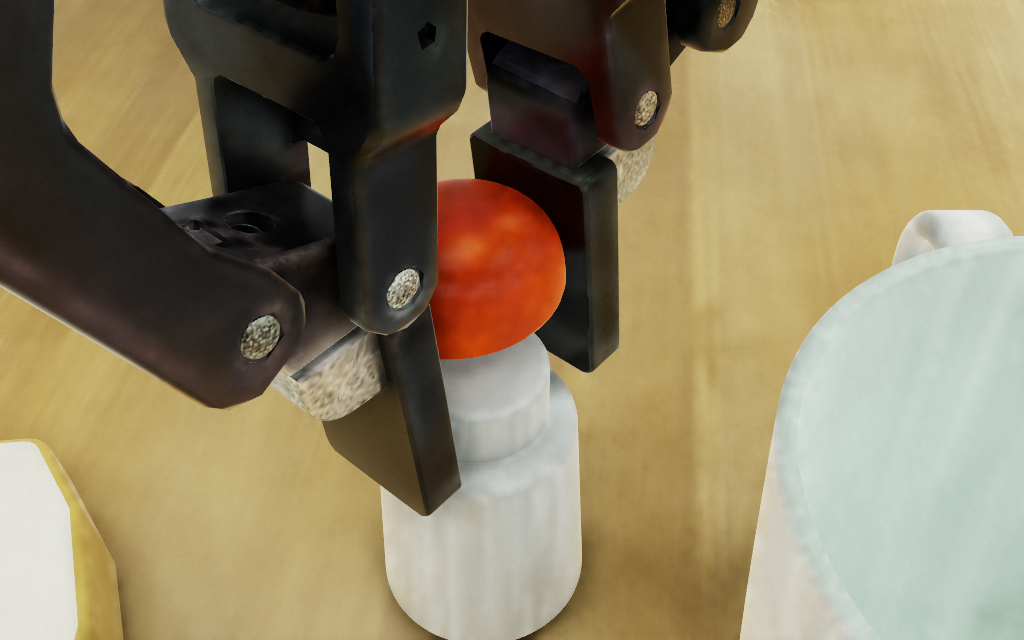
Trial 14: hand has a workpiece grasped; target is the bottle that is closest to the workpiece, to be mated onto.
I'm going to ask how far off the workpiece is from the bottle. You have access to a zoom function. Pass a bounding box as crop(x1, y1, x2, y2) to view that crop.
crop(340, 150, 670, 480)
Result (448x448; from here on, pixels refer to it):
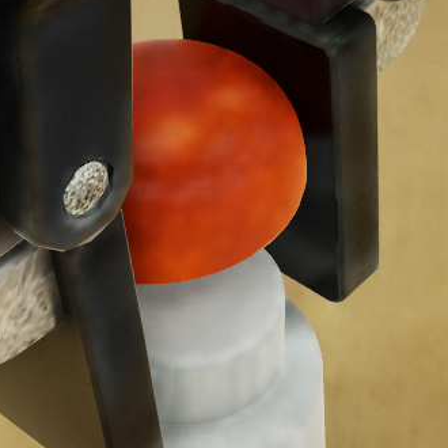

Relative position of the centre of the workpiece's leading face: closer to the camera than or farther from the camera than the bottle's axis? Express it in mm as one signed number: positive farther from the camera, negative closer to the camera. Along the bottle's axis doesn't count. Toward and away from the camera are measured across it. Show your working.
Bottom at [162, 183], bottle at [182, 287]
Gap along the axis ≈ 11.8 mm
Pushed straight on, it lands at [167, 264]
Its miss has a component of 23.7 px farther from the camera
Scale that way ≈ 6.62 px/mm
Offset = 23.7 / 6.62 = 3.6 mm
Final answer: 3.6

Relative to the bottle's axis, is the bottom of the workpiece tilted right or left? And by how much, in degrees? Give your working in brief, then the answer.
Bottom at [162, 183]
10 mm back along its center line: [152, 108]
If it were straight, that would be at [158, 108]
The difference has a component of 6.1 px left
At about 10.17 px/mm, that's 6.1 / 10.17 = 0.6 mm
Its top leans asin(0.6 / 10) = 3° that way, so its bottom points right
Final answer: Right, 3°

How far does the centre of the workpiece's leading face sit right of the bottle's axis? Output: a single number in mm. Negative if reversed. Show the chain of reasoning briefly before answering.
Bottom at [162, 183], bottle at [182, 287]
Gap along the axis ≈ 11.8 mm
Pushed straight on, it lands at [167, 264]
Its miss has a component of 13.6 px left
Scale that way ≈ 9.28 px/mm
Offset = 13.6 / 9.28 = 1.5 mm
Final answer: -1.5

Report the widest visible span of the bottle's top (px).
207 px

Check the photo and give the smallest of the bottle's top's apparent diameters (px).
148 px

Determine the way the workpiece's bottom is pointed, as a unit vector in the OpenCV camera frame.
[0.07, 0.72, 0.69]

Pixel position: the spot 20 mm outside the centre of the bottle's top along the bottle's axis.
[175, 144]

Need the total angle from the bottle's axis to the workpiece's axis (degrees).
3°
